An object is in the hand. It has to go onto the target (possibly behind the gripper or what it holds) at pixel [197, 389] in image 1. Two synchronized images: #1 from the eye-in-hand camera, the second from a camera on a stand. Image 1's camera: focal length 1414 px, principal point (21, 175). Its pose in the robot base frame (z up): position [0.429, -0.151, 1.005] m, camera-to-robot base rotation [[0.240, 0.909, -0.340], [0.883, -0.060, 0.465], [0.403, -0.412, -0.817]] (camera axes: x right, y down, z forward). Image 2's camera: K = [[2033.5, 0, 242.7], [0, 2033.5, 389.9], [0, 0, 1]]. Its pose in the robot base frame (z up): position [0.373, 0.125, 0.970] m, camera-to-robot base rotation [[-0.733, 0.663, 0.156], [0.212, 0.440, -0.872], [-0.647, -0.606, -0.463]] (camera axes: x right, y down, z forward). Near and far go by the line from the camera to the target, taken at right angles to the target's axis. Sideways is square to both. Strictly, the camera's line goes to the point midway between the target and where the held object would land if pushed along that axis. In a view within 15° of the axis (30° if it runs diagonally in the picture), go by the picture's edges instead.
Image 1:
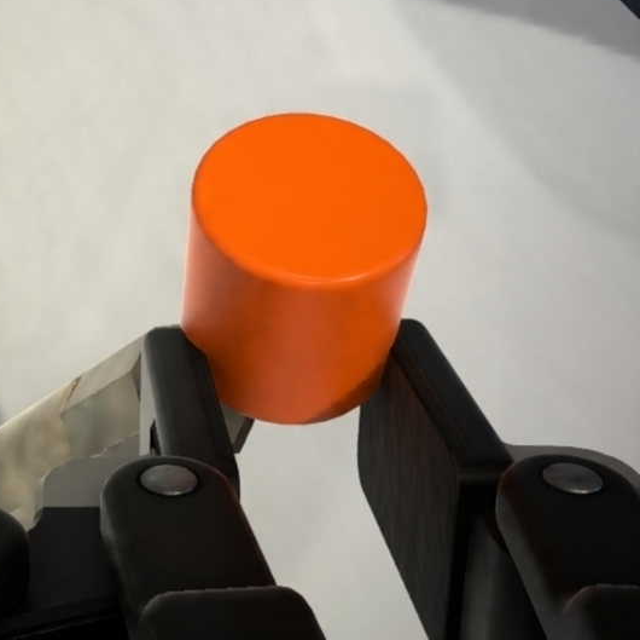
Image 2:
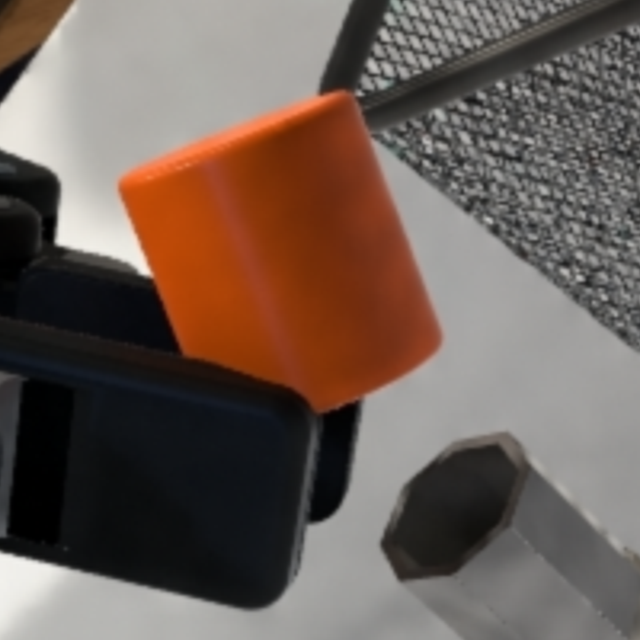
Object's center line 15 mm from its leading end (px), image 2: (275, 244)
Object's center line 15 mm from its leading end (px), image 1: (297, 260)
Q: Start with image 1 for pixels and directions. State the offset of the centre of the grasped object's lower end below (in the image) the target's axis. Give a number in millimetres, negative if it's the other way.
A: 0.0
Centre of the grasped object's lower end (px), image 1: (283, 340)
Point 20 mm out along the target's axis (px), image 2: (331, 387)
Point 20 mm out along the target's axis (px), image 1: (283, 340)
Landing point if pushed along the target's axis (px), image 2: (452, 505)
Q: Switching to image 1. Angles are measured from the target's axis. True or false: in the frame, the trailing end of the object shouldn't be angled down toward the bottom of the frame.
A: False
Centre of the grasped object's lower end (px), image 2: (329, 386)
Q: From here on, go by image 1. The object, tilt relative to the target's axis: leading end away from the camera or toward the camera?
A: Away
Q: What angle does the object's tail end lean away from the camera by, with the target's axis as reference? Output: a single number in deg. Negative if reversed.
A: -14
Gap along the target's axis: 20.1 mm
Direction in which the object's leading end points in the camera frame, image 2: [0.36, 0.92, 0.17]
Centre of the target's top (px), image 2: (453, 505)
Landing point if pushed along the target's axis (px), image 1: (197, 390)
